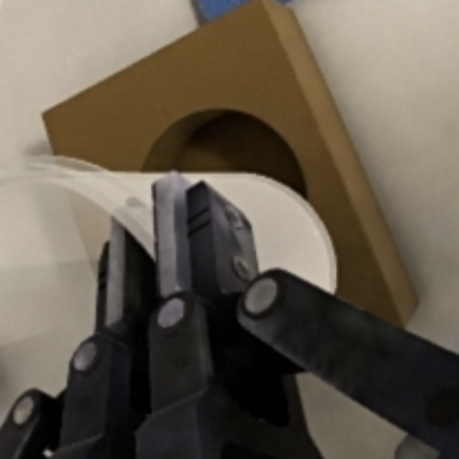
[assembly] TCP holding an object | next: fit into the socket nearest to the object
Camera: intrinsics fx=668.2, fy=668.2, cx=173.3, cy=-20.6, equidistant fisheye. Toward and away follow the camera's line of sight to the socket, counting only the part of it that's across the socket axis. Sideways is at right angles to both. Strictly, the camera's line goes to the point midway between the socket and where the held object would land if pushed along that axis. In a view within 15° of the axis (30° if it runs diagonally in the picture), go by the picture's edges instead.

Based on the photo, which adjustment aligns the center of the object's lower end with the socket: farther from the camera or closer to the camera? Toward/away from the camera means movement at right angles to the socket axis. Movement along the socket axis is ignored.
farther

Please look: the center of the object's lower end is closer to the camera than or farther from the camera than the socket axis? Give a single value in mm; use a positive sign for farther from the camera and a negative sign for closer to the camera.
-13.1

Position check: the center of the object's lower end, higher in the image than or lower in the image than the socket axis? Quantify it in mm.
lower, 31.6 mm

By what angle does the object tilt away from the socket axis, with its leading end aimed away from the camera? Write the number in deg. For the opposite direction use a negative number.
0
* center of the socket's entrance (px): [217, 200]
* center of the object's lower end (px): [241, 269]
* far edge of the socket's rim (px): [141, 226]
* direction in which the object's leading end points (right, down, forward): [0.47, 0.20, 0.86]
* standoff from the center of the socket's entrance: 27.9 mm
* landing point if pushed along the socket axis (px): [265, 257]
